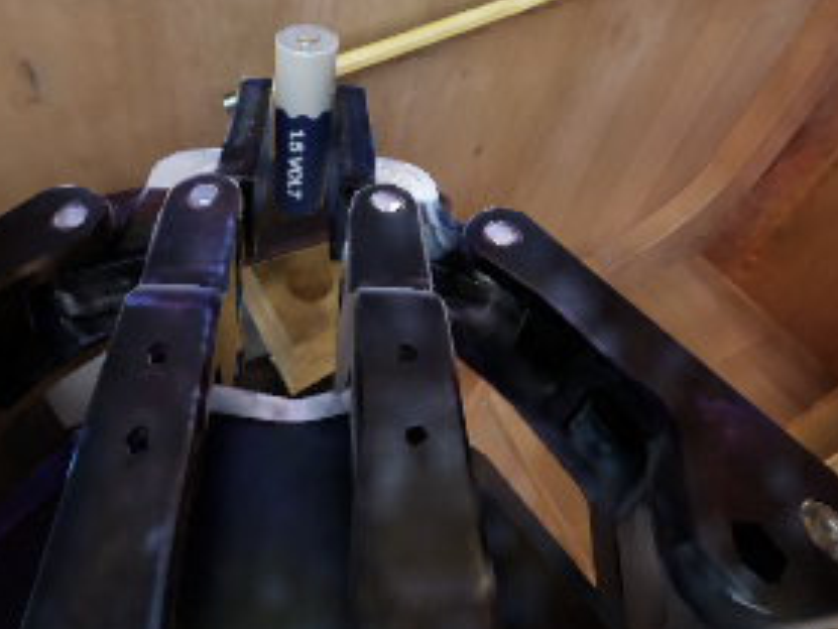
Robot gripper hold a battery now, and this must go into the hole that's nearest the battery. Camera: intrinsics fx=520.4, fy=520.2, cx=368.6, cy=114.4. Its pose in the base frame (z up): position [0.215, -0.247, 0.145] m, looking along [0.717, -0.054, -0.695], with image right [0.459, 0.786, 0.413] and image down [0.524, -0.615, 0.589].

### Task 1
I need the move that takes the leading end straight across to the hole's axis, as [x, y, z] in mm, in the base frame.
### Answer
[2.7, 3.5, 2.3]
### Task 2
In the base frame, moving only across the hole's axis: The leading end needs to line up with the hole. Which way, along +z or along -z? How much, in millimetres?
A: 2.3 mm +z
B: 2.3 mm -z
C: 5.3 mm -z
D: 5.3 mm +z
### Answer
A
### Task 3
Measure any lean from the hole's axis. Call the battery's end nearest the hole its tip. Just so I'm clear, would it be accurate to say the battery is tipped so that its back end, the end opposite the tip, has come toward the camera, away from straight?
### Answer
No
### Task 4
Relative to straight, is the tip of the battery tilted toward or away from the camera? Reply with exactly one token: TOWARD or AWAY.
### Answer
TOWARD
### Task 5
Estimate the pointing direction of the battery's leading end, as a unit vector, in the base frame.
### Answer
[0.78, -0.62, 0.04]
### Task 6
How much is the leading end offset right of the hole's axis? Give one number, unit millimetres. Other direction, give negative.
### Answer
-5.0
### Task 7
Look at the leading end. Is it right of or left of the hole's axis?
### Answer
Left
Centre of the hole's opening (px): (310,281)
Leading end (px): (299,197)
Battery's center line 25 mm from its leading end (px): (302,125)
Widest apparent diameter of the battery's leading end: 51 px
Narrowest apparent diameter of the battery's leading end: 36 px
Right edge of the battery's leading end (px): (324,198)
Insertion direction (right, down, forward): [-0.11, 0.79, 0.60]
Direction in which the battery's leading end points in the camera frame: [-0.11, 0.81, 0.57]
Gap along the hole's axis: 38.2 mm
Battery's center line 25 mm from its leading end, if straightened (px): (302,127)
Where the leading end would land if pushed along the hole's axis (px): (295,279)
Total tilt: 2°
